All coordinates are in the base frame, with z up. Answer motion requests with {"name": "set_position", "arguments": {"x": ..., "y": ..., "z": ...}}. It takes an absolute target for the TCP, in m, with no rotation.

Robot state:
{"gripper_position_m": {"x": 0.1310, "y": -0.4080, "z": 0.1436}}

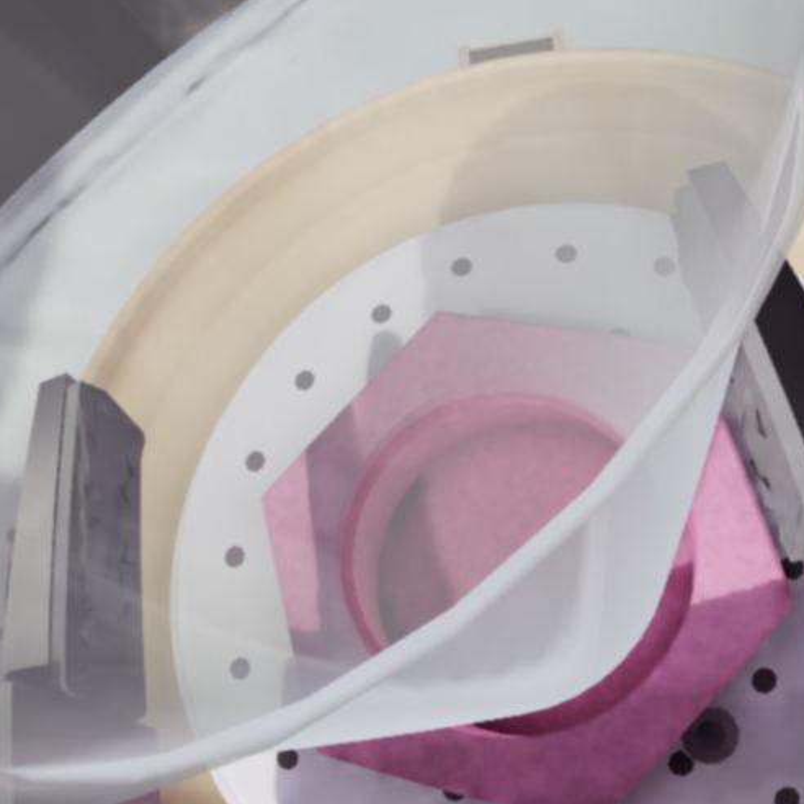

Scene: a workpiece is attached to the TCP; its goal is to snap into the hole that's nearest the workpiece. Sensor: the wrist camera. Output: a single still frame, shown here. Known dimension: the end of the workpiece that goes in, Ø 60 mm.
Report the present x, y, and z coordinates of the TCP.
{"x": 0.1310, "y": -0.4080, "z": 0.1436}
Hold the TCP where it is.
{"name": "set_position", "arguments": {"x": 0.1310, "y": -0.4080, "z": 0.1436}}
